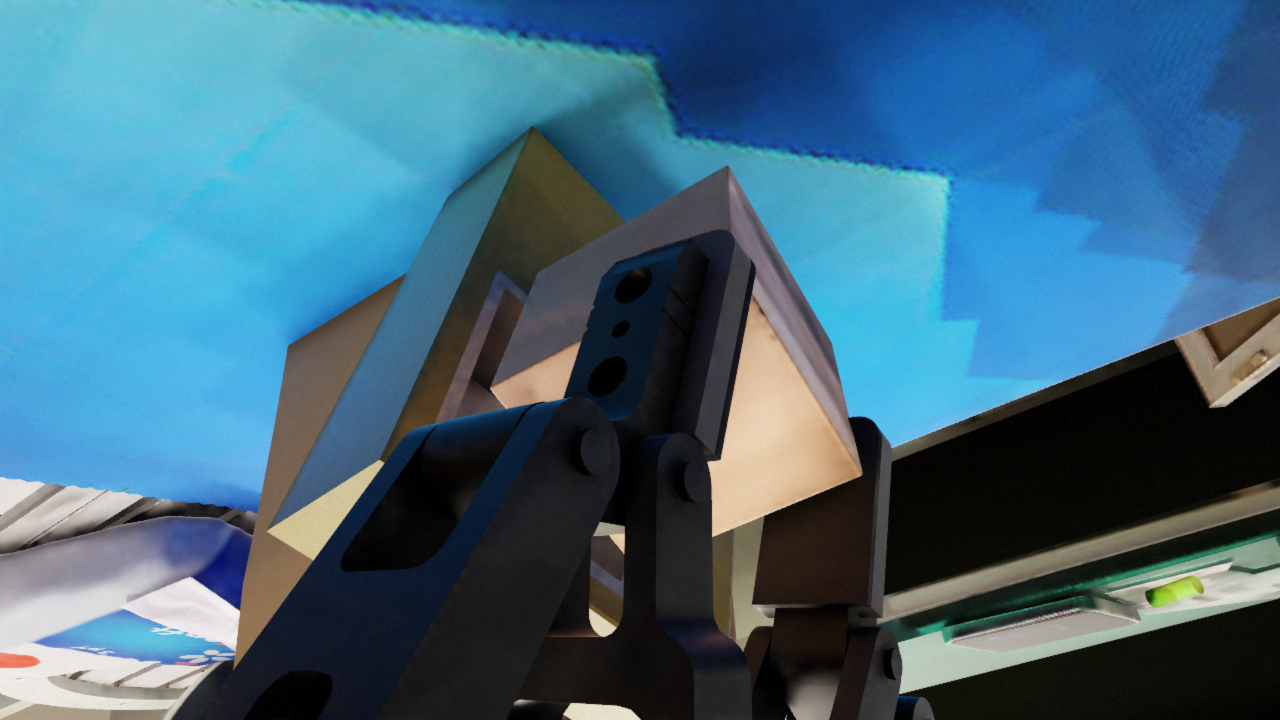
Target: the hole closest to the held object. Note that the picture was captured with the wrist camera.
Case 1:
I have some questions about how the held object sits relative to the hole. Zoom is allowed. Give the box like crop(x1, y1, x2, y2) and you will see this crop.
crop(280, 80, 920, 720)
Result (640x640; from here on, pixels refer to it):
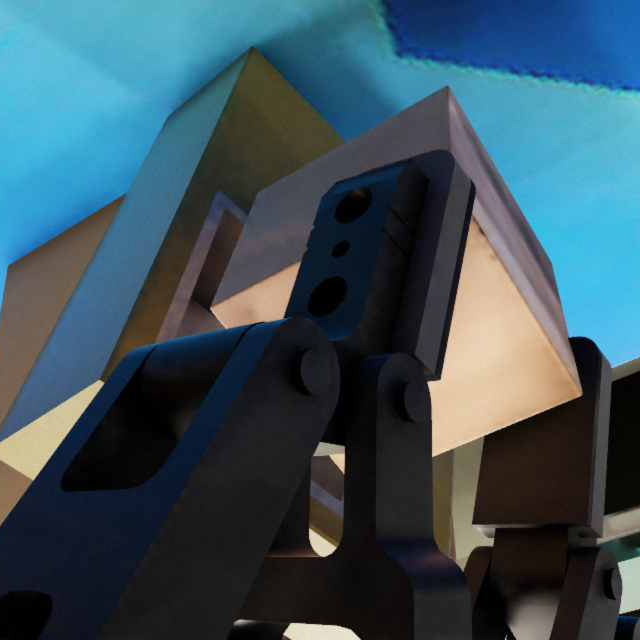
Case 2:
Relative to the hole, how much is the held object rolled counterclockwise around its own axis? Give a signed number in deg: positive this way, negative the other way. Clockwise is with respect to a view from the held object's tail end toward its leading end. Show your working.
Across its leading end, its midline runs from (235, 243) to (364, 411)
Matched to the hole, that would run from (233, 251) to (364, 401)
So it's rolled about 7° clockwise
So: -7
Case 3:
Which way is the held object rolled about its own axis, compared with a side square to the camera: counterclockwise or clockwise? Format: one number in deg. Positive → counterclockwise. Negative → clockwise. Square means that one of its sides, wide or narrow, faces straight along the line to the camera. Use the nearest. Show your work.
Across its leading end, its midline runs from (235, 243) to (364, 411)
Square to the camera, that would run from (252, 228) to (354, 435)
So it's rolled about 26° counterclockwise
So: 26
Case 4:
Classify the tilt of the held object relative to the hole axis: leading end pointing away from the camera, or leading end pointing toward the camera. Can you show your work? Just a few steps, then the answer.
If it were straight, the held object would be seen about 55° from end-on
It's seen about 66° from end-on
Its tail end leans 66 - 55 = 11° away from the camera, so its leading end points toward the camera
So: Toward
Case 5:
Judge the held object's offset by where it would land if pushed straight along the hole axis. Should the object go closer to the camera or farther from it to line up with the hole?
Farther
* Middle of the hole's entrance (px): (281, 349)
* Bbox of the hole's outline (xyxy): [162, 207, 368, 502]
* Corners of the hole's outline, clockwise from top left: (225, 207), (368, 334), (341, 502), (162, 368)
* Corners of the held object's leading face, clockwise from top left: (257, 192), (371, 348), (355, 489), (208, 308)
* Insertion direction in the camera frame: [-0.75, 0.43, 0.51]
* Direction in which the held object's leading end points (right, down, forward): [-0.84, 0.42, 0.33]
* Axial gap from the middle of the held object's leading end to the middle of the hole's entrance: 12.7 mm
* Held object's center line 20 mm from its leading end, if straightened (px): (374, 291)
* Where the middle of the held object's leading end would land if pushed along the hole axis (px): (261, 355)
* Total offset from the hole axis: 7.2 mm
